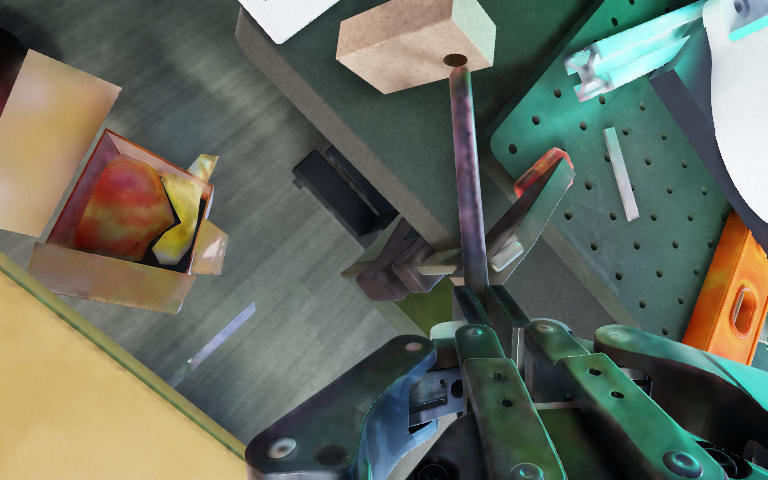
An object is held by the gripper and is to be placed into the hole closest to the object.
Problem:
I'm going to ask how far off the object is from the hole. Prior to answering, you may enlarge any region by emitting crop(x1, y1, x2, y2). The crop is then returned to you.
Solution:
crop(410, 10, 530, 130)
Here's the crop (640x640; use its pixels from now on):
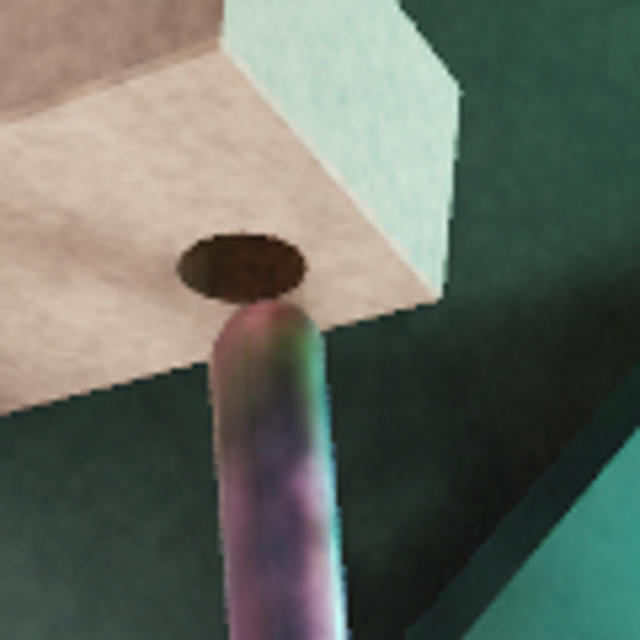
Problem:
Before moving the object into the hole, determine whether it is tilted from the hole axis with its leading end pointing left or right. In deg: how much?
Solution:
left, 9 degrees
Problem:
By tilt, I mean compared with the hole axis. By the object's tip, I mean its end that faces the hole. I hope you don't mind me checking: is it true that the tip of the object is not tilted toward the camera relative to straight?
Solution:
Yes
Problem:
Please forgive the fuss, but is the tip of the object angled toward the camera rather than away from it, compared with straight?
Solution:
No
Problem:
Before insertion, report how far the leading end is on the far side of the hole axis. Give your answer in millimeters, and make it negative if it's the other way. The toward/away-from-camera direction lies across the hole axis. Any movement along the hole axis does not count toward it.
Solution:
4.4
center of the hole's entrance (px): (241, 268)
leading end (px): (264, 325)
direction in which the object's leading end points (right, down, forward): [-0.03, -0.97, 0.23]
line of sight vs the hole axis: 59 degrees
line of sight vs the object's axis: 57 degrees
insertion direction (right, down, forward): [0.12, -0.98, 0.15]
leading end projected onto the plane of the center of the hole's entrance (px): (267, 299)
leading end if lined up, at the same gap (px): (239, 294)
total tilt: 10 degrees
